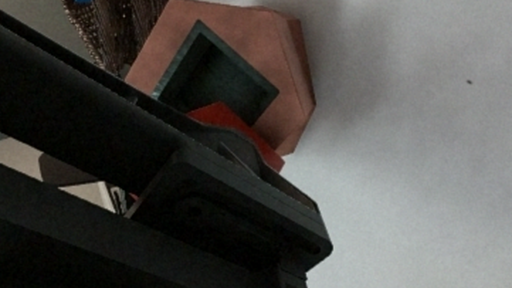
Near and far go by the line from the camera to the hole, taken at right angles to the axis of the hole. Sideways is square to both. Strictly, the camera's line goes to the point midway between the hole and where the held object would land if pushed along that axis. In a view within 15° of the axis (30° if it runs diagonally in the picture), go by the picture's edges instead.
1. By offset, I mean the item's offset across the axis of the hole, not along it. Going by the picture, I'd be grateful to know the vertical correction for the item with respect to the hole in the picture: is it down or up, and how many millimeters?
Up, 37.6 mm
